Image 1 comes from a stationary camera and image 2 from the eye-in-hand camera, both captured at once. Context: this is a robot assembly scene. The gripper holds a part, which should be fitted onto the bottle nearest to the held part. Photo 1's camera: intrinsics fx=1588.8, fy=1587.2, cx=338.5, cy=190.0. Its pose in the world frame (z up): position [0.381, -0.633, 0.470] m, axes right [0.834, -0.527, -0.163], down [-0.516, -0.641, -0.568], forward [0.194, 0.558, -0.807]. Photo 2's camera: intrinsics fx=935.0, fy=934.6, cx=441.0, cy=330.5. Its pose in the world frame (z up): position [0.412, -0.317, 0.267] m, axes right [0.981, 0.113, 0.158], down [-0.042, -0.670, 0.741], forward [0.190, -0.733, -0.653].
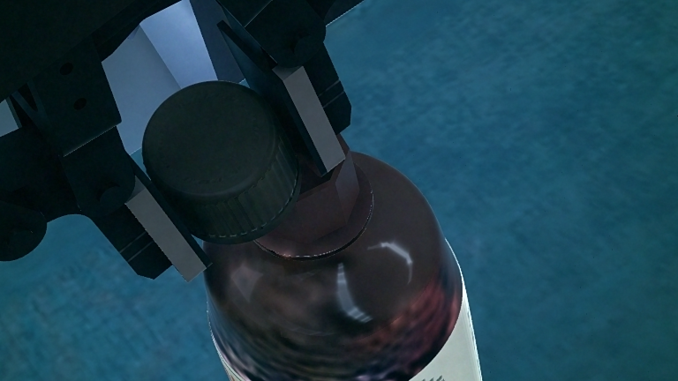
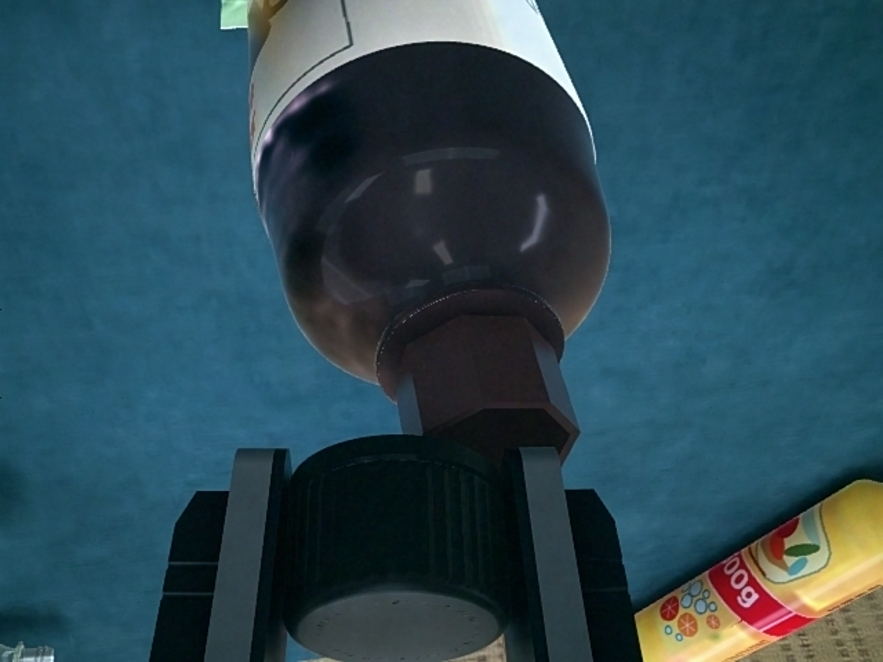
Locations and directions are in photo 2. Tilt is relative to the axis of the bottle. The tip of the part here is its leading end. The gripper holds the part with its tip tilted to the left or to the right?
The tip is tilted to the right.
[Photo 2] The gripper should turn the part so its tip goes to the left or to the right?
So the tip goes to the left.
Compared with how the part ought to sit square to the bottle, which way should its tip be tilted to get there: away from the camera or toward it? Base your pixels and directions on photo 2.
Away from the camera
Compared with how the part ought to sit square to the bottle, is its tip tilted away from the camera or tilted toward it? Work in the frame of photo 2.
Toward it
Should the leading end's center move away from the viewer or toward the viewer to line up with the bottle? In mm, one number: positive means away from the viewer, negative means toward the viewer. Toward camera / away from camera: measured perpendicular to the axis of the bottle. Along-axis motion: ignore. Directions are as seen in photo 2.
2.3
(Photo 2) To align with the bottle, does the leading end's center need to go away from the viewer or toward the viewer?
away
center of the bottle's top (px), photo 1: x=292, y=155
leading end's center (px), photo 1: x=233, y=182
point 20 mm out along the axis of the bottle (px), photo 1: x=274, y=100
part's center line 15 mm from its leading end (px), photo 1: x=214, y=149
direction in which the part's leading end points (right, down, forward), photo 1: [0.20, 0.45, 0.87]
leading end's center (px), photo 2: x=396, y=491
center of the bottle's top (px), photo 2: x=495, y=453
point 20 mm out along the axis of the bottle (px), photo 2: x=525, y=580
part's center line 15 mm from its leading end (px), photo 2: x=398, y=595
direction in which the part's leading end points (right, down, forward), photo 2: [-0.04, -0.80, 0.60]
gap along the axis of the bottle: 4.4 mm
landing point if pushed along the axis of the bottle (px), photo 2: x=392, y=464
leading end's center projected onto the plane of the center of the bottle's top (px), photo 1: x=237, y=193
